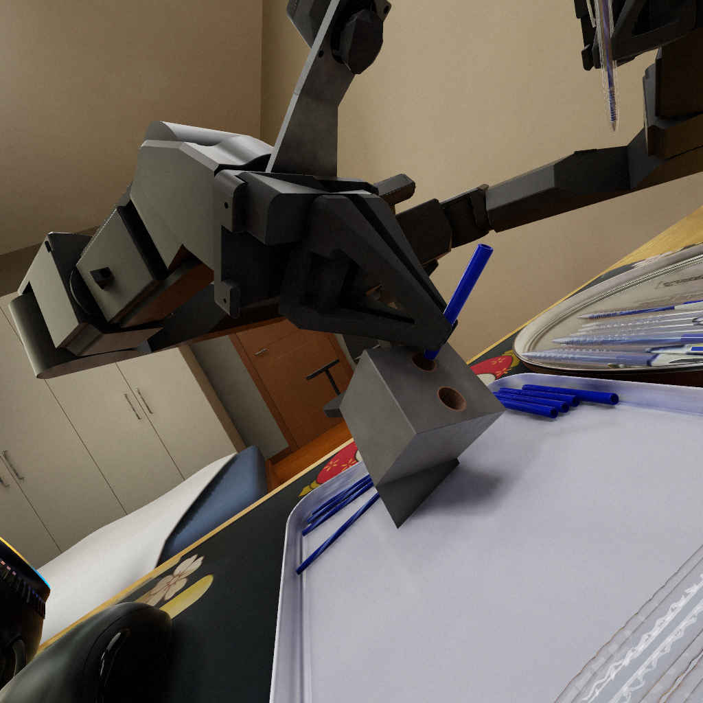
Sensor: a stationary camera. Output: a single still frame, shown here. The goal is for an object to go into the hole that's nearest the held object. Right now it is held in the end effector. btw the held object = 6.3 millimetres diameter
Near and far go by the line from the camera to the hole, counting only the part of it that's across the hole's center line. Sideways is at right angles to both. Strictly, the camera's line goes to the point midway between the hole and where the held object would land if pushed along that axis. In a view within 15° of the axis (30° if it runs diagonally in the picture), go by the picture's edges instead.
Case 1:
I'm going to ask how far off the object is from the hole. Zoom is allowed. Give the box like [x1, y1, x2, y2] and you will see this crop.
[380, 290, 480, 390]
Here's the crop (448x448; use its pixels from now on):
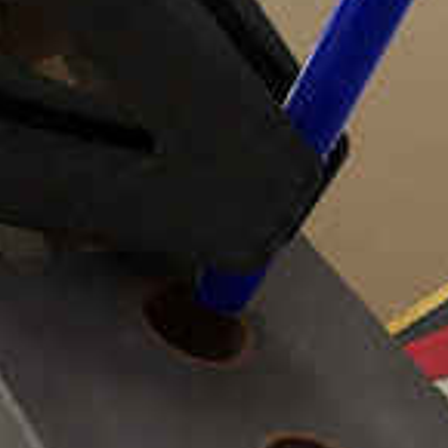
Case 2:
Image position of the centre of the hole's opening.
[194, 320]
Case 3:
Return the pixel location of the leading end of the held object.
[216, 301]
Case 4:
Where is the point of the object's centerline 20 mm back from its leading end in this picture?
[293, 154]
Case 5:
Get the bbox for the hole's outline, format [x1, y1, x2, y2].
[142, 281, 247, 362]
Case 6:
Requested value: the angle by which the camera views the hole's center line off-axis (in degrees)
55.0
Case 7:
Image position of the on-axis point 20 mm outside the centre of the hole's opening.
[283, 179]
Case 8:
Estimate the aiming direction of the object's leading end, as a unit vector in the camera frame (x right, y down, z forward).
[-0.23, 0.76, 0.61]
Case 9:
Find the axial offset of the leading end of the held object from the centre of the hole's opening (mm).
0.6
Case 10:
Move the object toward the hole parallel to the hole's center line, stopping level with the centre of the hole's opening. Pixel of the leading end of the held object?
[213, 305]
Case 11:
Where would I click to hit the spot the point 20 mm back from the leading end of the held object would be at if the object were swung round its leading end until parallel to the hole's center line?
[305, 161]
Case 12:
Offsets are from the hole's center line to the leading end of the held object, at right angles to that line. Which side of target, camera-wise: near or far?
Far.
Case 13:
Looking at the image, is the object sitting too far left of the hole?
No
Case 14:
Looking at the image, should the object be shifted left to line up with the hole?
Yes
